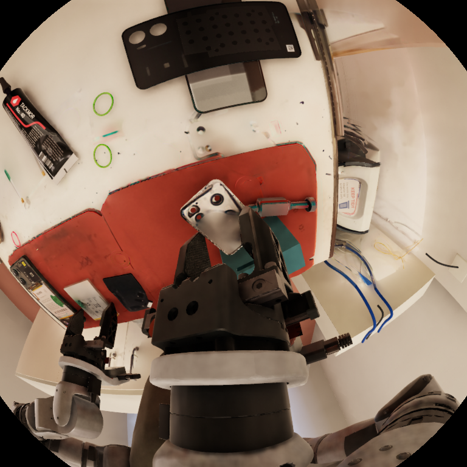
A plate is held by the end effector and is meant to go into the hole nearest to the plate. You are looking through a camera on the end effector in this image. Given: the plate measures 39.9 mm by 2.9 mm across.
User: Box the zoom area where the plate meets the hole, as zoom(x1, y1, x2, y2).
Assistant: zoom(170, 160, 320, 310)
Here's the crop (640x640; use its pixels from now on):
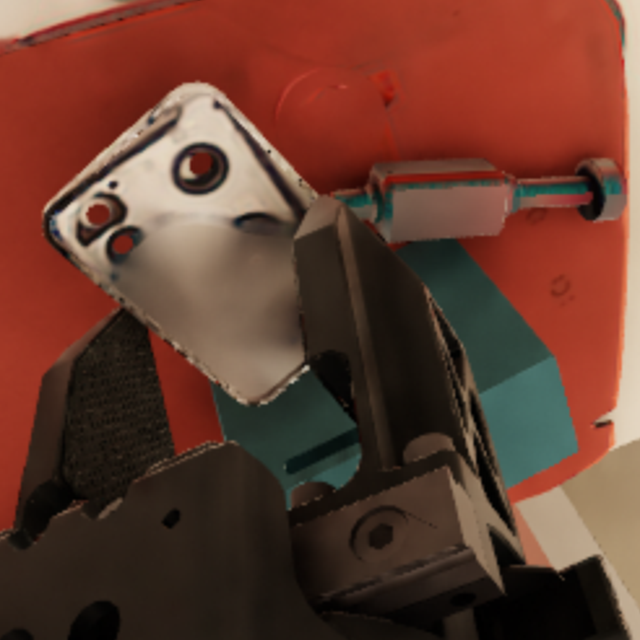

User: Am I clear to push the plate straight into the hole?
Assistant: No. Tilt the plate's rear end 14° right and 3° to the far side, pivoting on its leading end. Turn it 4° clockwise, as seen from its rear end. Then push it straight in.

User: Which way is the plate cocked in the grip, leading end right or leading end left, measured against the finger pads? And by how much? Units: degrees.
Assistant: 6° right

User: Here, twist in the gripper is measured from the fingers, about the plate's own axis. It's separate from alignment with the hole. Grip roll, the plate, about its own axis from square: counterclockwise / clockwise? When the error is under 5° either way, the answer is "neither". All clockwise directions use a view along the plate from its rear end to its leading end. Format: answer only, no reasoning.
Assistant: Counterclockwise
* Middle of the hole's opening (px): (369, 428)
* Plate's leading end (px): (326, 350)
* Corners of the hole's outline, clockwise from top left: (283, 462), (449, 380), (457, 392), (287, 476)
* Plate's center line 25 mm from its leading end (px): (251, 278)
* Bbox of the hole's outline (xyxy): [283, 380, 457, 476]
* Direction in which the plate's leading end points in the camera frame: [0.60, 0.57, 0.57]
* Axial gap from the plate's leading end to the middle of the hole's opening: 24.9 mm
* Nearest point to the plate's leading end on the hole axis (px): (328, 350)
